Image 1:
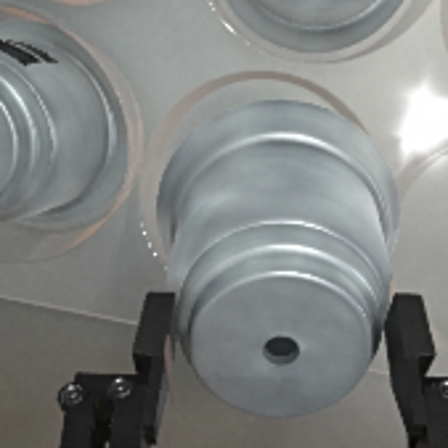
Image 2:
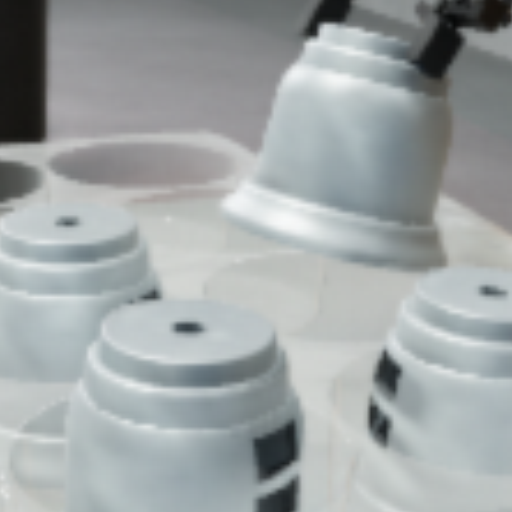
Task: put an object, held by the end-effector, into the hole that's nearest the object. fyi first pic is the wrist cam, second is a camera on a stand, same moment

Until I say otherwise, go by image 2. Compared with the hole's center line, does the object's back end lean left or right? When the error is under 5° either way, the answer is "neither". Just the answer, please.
right
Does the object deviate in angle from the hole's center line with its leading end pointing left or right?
left
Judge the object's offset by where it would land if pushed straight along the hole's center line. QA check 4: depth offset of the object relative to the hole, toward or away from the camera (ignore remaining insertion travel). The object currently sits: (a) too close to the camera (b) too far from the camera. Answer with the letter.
b
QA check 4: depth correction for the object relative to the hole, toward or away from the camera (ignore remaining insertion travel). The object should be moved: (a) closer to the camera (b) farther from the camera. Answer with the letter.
a
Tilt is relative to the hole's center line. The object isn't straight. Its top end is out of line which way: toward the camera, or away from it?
away
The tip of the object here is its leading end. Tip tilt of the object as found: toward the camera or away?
As found, the tip is tilted 9° toward the camera.
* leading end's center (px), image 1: (279, 219)
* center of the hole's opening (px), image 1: (261, 198)
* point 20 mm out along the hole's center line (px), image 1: (260, 207)
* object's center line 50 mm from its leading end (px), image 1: (280, 287)
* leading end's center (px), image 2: (333, 240)
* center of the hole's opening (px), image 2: (332, 293)
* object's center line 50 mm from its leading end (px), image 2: (364, 117)
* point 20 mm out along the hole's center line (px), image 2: (336, 244)
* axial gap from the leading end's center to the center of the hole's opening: 19.2 mm
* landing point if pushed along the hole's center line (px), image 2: (329, 285)
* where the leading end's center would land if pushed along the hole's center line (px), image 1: (279, 210)
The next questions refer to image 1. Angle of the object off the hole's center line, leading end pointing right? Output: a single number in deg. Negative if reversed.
0
